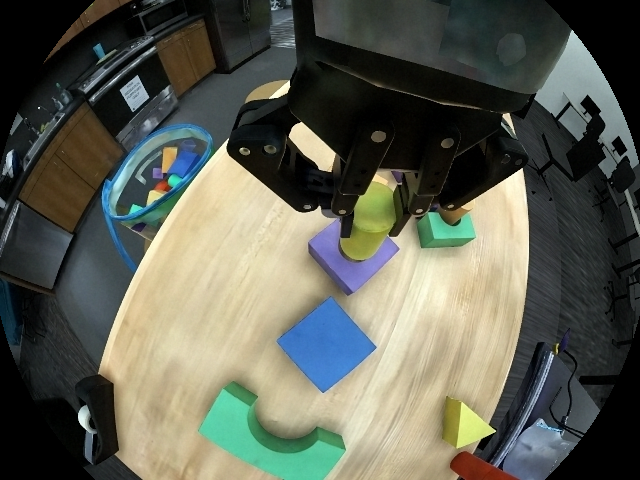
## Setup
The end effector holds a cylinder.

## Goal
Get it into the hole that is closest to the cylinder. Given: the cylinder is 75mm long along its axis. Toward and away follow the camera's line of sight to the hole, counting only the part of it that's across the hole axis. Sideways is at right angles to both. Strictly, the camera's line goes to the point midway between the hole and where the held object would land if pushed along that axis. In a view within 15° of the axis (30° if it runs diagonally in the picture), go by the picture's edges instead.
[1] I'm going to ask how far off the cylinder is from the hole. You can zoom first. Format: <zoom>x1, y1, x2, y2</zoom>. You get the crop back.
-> <zoom>300, 200, 440, 340</zoom>
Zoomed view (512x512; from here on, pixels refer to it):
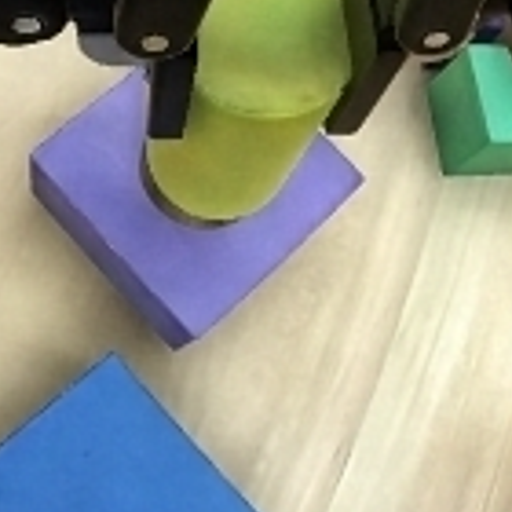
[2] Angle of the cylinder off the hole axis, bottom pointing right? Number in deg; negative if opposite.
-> 4
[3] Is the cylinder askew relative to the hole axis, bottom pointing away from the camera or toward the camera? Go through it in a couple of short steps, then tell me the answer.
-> If it were straight, the cylinder would be seen about 24° from end-on
It's seen about 20° from end-on
Its top leans 24 - 20 = 4° toward the camera, so its bottom points away from the camera
So: away
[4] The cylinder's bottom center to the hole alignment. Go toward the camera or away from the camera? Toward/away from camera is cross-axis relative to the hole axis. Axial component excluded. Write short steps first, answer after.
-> Bottom at (218, 150), hole at (203, 166)
Gap along the axis ≈ 32.9 mm
Pushed straight in, it lands at (196, 187)
Its miss has a component of 21.6 px toward the camera
Scale that way ≈ 3.08 px/mm
Offset = 21.6 / 3.08 = 7.0 mm
So: away
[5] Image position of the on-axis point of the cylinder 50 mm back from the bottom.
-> (246, 74)
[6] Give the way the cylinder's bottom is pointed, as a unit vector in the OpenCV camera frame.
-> [0.05, 0.32, 0.95]
